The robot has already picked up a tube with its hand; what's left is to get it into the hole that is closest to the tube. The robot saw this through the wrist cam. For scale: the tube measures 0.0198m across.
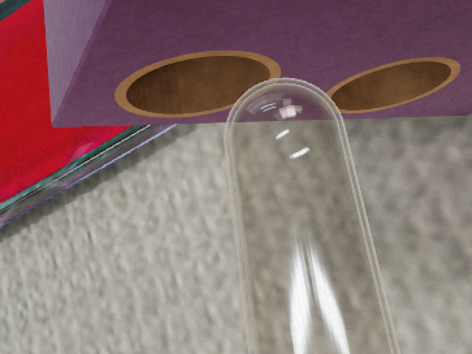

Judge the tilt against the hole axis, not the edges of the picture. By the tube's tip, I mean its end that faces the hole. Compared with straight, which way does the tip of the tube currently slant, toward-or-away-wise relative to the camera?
Away from the camera
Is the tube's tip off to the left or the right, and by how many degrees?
The right, 2°
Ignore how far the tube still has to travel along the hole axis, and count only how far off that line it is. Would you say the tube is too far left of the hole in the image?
No
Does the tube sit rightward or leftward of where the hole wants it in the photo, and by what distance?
Rightward, 12.9 mm
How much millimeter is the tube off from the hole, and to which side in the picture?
12.9 mm to the right
